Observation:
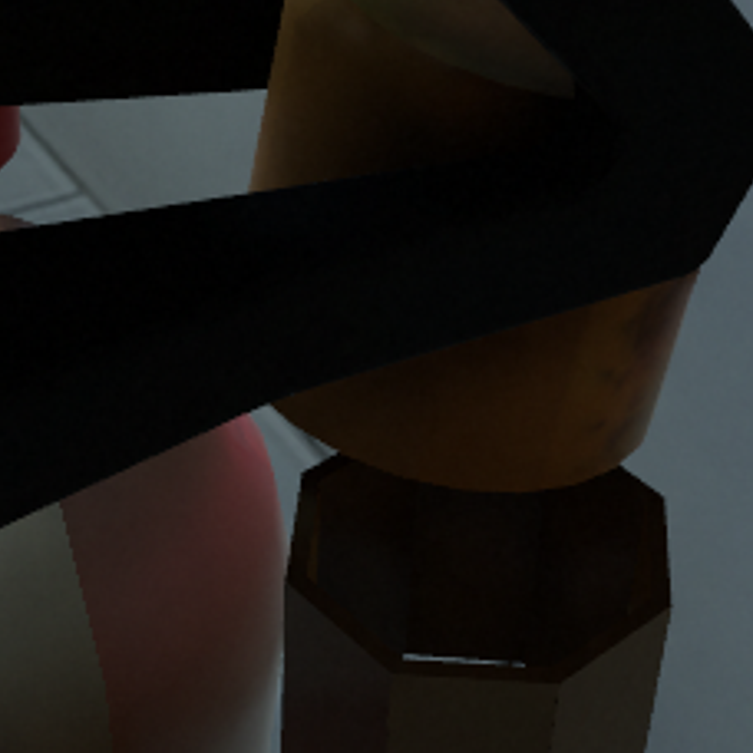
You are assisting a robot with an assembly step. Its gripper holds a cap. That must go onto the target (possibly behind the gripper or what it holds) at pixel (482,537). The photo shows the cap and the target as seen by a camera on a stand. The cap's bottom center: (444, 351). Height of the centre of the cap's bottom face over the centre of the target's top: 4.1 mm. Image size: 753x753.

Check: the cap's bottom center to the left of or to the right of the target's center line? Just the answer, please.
Left
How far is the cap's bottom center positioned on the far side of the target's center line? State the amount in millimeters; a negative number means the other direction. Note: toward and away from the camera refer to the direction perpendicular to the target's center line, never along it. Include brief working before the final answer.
Bottom at (444, 351), target at (482, 537)
Gap along the axis ≈ 4.1 mm
Pushed straight on, it lands at (440, 392)
Its miss has a component of 140.6 px to the far side
Scale that way ≈ 9.04 px/mm
Offset = 140.6 / 9.04 = 15.6 mm
Answer: 15.6
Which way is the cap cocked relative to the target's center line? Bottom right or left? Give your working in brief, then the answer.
Bottom at (444, 351)
20 mm back along its center line: (510, 121)
If it were straight, that would be at (462, 127)
The difference has a component of 47.5 px right
At about 14.24 px/mm, that's 47.5 / 14.24 = 3.3 mm
Its upper end leans asin(3.3 / 20) = 9° that way, so its bottom points left
Answer: Left
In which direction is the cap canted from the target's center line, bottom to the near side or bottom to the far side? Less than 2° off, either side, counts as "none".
Near side
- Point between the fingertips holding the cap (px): (598, 75)
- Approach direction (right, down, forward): [-0.11, 0.80, 0.58]
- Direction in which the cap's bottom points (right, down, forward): [-0.28, 0.83, 0.48]
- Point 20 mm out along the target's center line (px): (505, 313)
